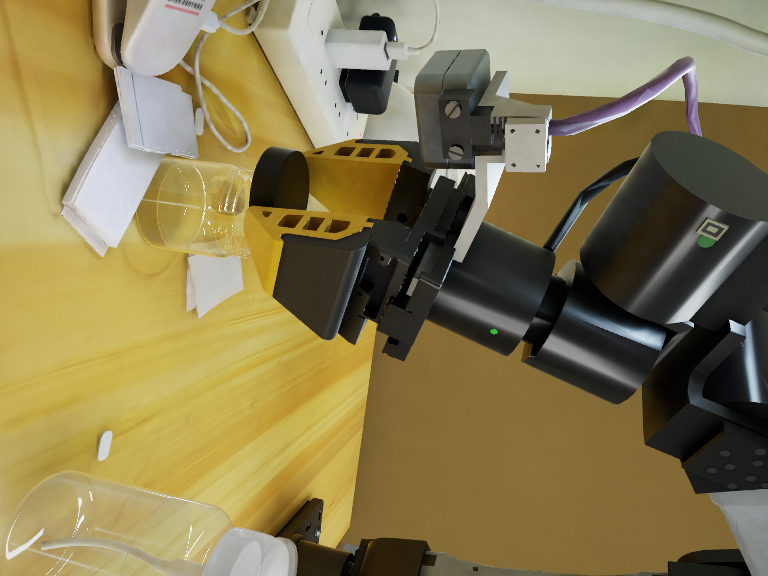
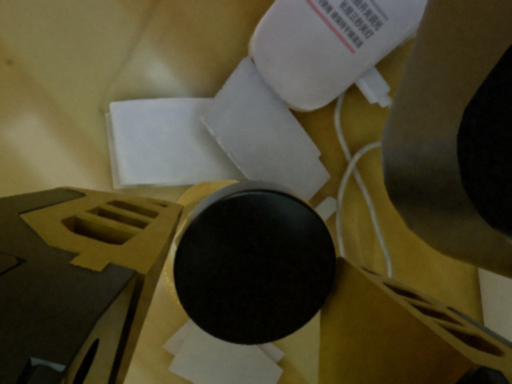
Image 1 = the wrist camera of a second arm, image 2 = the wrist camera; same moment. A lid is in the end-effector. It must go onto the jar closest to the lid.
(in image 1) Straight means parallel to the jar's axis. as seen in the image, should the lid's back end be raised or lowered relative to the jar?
it should be raised.

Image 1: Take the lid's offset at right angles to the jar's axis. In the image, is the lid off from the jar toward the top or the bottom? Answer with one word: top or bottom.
top

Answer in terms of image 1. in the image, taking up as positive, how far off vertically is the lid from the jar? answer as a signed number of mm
+11.5 mm

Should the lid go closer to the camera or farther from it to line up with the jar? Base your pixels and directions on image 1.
Farther

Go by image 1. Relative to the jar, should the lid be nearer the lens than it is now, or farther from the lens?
Farther

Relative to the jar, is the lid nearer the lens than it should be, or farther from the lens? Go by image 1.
Nearer
